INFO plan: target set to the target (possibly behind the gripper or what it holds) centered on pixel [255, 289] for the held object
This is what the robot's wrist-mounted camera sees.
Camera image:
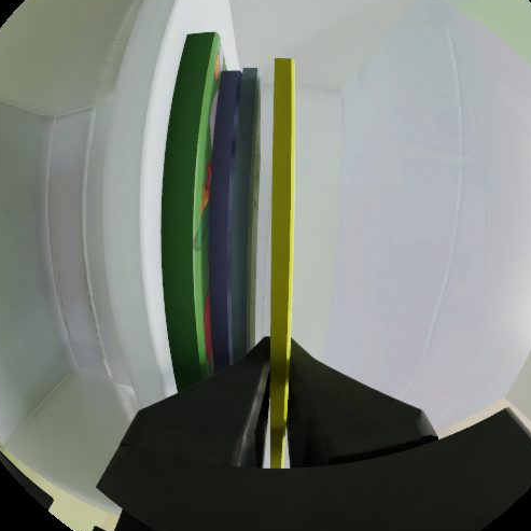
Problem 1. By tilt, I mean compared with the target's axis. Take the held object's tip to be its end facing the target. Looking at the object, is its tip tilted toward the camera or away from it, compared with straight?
away

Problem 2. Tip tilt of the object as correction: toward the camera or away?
As correction, the tip should be tilted 4° toward the camera.

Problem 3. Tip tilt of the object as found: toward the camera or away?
As found, the tip is tilted 4° away from the camera.

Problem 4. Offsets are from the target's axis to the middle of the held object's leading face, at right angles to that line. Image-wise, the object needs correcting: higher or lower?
Higher

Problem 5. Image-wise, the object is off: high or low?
Low
